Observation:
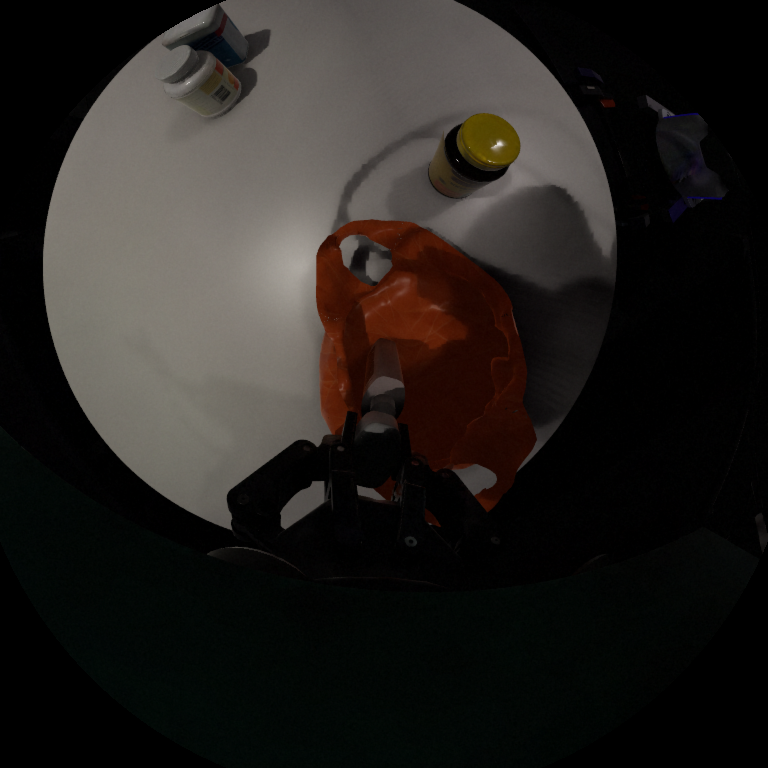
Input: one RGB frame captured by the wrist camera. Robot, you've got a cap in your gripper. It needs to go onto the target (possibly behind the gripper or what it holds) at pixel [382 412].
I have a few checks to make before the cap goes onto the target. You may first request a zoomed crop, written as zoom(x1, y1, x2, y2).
zoom(310, 370, 440, 500)
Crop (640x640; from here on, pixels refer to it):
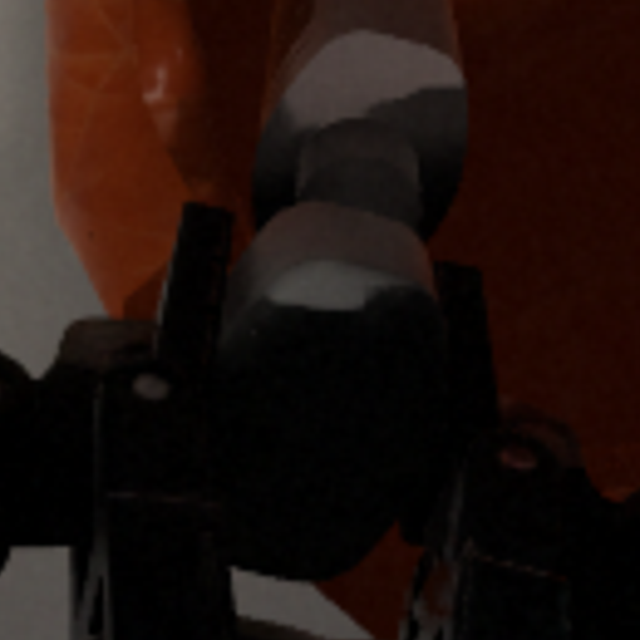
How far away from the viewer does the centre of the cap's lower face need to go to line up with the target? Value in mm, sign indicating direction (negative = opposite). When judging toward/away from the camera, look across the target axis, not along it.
-11
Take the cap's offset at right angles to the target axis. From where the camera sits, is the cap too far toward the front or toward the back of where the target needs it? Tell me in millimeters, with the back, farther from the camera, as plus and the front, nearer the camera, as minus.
+11 mm
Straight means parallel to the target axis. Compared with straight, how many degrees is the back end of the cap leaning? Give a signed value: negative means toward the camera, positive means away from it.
-11°
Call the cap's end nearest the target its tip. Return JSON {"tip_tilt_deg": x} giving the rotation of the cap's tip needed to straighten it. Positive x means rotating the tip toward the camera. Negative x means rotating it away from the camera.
{"tip_tilt_deg": 11}
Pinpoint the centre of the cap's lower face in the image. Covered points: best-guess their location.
[312, 359]
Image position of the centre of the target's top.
[359, 210]
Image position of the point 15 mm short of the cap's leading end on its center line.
[315, 412]
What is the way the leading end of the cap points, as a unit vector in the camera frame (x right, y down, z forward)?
[-0.07, -0.25, 0.96]
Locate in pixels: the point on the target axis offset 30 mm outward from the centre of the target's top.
[361, 335]
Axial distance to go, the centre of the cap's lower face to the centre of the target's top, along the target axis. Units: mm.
21 mm
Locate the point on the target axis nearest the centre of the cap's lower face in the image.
[360, 294]
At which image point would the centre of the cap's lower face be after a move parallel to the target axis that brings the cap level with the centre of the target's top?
[314, 272]
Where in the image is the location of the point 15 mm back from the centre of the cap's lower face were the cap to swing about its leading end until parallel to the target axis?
[310, 431]
